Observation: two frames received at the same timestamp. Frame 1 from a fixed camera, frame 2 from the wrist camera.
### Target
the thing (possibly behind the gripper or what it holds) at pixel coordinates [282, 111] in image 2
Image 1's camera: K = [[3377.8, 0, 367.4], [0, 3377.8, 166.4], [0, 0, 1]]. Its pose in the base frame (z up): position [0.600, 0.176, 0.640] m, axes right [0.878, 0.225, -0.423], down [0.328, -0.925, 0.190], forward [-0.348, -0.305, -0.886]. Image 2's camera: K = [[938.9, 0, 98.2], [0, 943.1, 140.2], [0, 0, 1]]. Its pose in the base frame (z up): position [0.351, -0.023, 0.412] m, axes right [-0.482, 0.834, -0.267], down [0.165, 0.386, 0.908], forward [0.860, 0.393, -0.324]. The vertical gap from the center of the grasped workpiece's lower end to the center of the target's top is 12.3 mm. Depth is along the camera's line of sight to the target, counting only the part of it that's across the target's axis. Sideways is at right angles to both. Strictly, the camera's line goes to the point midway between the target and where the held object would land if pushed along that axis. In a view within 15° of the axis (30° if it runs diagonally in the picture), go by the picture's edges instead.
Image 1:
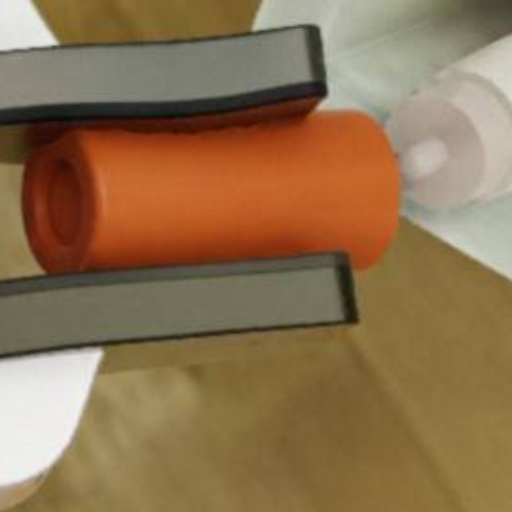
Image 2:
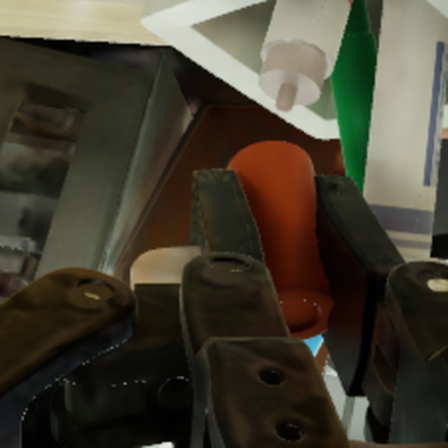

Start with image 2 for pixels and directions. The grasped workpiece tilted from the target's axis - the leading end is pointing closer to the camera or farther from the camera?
farther
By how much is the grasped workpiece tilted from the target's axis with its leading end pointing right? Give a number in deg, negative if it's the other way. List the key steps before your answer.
Leading end at (269, 171)
30 mm back along its center line: (291, 302)
If it were straight, that would be at (233, 329)
The difference has a component of 48.5 px right
At about 6.07 px/mm, that's 48.5 / 6.07 = 8.0 mm
Its tail end leans asin(8.0 / 30) = 15° that way, so its leading end points left
=> -15
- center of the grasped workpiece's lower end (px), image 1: (354, 190)
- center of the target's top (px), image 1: (408, 165)
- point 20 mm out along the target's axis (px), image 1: (321, 205)
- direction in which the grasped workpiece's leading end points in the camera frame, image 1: [0.82, -0.03, 0.57]
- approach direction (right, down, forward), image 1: [0.42, -0.19, 0.89]
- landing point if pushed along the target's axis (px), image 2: (282, 111)
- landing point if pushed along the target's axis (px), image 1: (406, 166)
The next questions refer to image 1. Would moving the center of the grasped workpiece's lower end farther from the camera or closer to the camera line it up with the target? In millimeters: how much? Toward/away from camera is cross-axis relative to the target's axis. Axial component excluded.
closer, 0.2 mm
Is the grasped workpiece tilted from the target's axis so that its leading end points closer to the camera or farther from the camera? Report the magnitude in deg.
closer, 25°
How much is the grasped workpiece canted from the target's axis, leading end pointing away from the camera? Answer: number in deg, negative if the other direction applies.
-25
